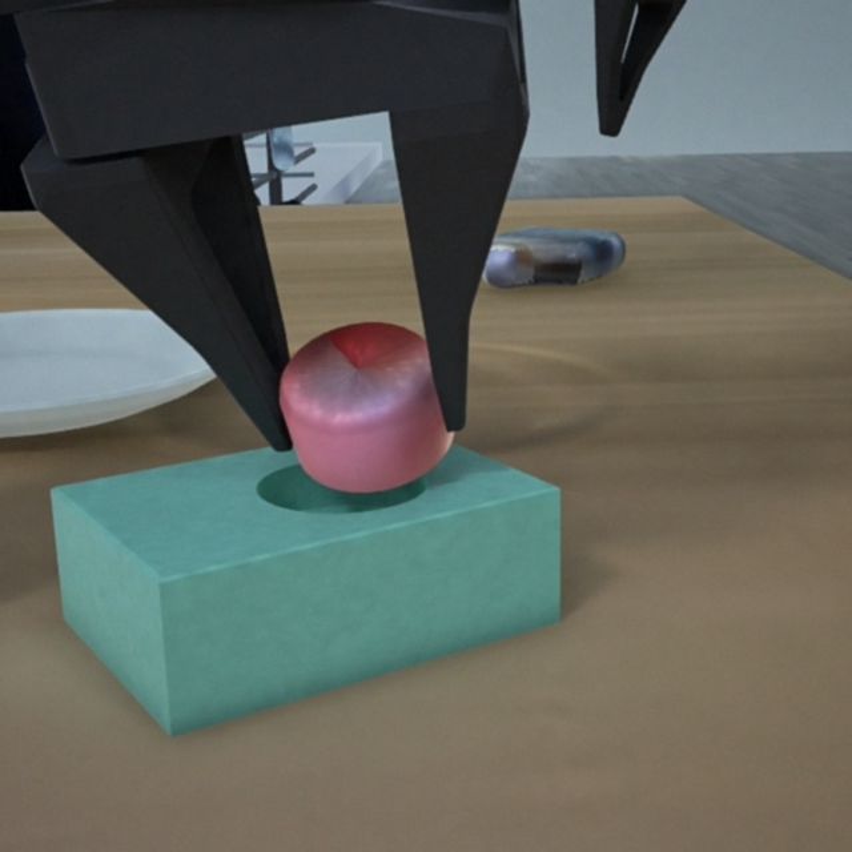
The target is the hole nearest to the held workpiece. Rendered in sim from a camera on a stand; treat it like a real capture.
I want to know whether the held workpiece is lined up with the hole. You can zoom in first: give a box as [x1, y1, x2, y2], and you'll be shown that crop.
[140, 200, 610, 670]
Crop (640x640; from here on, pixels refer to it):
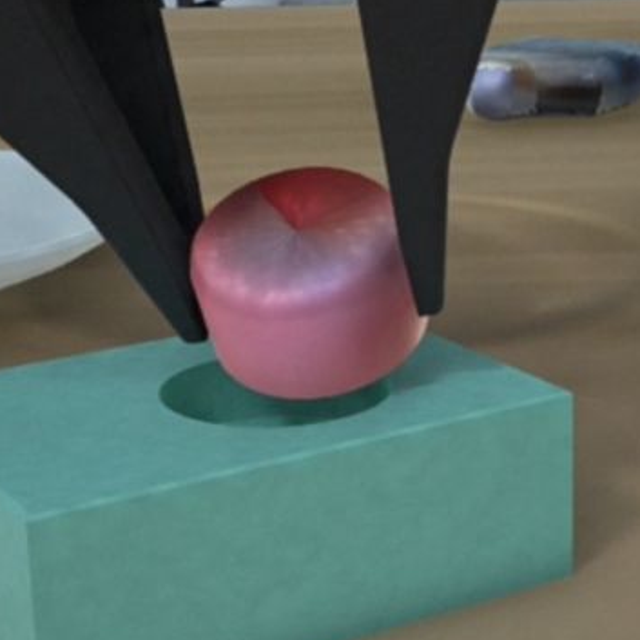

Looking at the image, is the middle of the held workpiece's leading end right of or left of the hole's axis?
right

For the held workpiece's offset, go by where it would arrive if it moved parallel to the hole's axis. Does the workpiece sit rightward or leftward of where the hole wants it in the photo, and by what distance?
Rightward, 6.8 mm

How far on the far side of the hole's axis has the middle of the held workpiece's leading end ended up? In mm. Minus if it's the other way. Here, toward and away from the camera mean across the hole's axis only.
5.8

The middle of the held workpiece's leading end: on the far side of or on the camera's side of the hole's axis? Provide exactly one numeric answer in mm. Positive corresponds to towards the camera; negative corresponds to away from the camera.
-5.8

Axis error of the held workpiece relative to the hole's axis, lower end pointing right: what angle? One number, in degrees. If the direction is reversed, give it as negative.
10

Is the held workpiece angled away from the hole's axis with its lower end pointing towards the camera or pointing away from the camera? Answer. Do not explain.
away

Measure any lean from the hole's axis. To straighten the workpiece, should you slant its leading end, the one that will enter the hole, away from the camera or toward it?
toward

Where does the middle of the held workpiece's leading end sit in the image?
(320, 320)

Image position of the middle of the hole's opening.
(275, 387)

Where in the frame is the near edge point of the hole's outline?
(275, 427)

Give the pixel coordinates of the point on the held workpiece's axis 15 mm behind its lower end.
(300, 242)

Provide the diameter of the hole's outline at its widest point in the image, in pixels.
233 px

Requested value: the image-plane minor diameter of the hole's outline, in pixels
74 px

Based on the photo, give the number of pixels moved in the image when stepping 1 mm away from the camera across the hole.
2.2

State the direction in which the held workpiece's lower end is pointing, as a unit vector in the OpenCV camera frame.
[0.17, 0.74, 0.66]

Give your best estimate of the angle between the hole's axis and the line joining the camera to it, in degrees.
72°

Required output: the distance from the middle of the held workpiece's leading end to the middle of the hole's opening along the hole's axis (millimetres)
8.2 mm

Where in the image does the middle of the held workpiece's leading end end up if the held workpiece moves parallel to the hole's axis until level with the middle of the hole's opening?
(322, 373)
